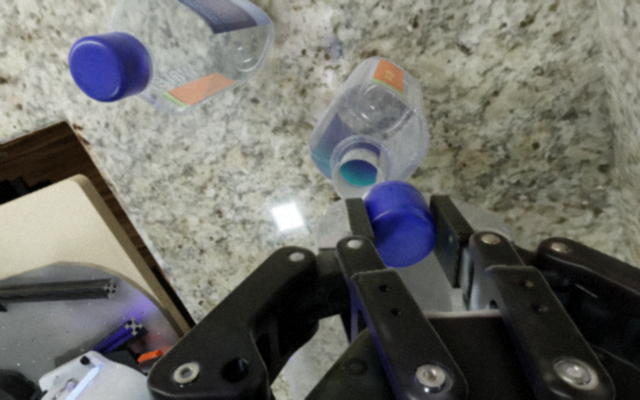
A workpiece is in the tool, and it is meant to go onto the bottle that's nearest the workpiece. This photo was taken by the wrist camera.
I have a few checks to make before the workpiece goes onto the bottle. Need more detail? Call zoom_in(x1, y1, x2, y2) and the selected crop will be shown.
zoom_in(290, 80, 490, 280)
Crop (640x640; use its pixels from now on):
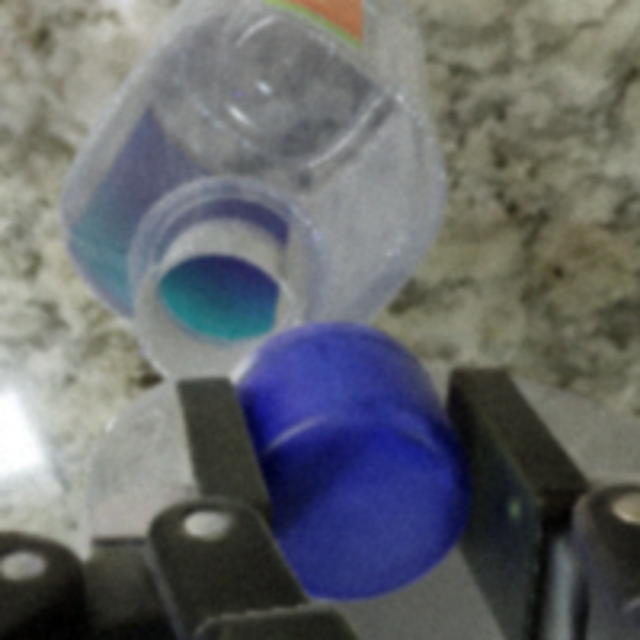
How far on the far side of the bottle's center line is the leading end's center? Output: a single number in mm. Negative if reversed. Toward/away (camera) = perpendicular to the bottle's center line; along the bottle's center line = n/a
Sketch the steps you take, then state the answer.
Leading end at (323, 420), bottle at (217, 322)
Gap along the axis ≈ 14.6 mm
Pushed straight on, it lands at (327, 374)
Its miss has a component of 34.5 px away from the camera
Scale that way ≈ 6.11 px/mm
Offset = 34.5 / 6.11 = 5.6 mm
=> 5.6
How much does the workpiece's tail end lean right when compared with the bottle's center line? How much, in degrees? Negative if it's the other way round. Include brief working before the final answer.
Leading end at (323, 420)
20 mm back along its center line: (351, 500)
If it were straight, that would be at (318, 496)
The difference has a component of 33.2 px right
At about 8.16 px/mm, that's 33.2 / 8.16 = 4.1 mm
Its tail end leans asin(4.1 / 20) = 12° that way, so its leading end points left
=> 12
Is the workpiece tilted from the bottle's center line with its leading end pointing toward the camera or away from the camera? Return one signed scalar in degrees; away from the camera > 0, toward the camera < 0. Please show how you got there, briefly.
Leading end at (323, 420)
20 mm back along its center line: (351, 500)
If it were straight, that would be at (318, 496)
The difference has a component of 0.0 px away from the camera
At about 6.87 px/mm, that's 0.0 / 6.87 = 0.0 mm
Its tail end leans asin(0.0 / 20) = 0° that way
=> 0
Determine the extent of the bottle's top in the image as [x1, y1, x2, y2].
[133, 242, 303, 398]
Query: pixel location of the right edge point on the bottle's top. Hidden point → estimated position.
(303, 335)
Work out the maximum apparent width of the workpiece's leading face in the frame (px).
225
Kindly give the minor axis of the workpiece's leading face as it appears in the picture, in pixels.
189
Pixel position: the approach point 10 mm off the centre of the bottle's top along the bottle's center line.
(209, 351)
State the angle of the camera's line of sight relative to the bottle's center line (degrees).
25
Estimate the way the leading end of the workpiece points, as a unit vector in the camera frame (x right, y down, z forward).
[-0.02, -0.47, 0.88]
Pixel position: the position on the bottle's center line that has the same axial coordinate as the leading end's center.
(206, 365)
